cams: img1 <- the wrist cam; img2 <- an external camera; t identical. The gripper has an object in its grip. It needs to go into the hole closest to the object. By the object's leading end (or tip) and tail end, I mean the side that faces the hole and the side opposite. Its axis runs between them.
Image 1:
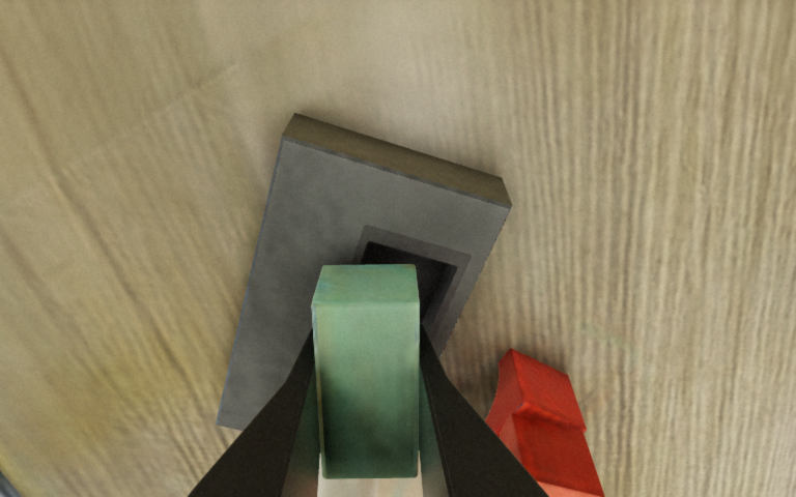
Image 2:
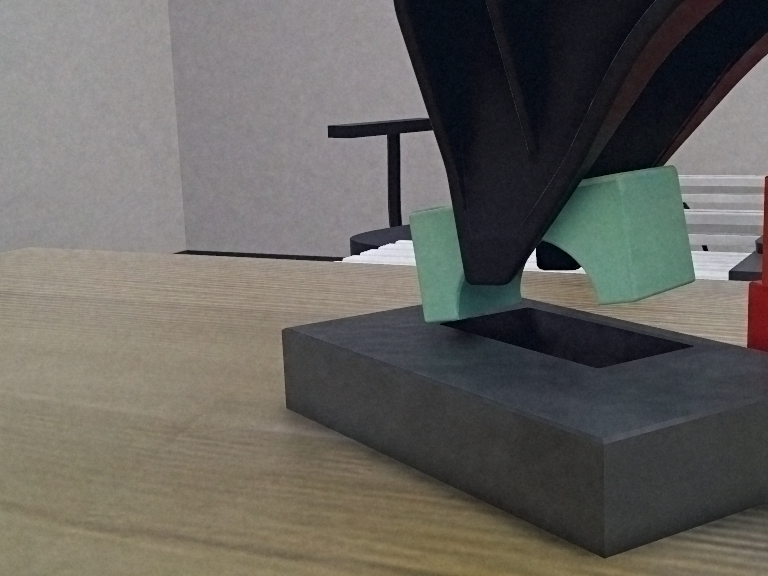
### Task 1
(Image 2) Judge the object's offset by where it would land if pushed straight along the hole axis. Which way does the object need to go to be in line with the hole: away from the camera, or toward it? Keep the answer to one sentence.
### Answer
It needs to go away from the camera.
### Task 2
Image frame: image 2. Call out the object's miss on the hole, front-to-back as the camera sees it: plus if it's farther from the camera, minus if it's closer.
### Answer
-5 mm
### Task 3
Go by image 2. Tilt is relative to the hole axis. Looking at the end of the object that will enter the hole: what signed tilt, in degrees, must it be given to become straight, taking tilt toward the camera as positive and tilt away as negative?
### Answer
-7°
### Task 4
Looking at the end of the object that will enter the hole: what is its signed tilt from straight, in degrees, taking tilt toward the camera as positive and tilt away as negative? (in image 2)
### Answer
7°
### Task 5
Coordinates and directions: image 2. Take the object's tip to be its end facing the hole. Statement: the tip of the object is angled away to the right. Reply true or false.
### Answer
true
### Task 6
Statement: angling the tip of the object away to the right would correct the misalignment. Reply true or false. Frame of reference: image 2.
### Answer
false
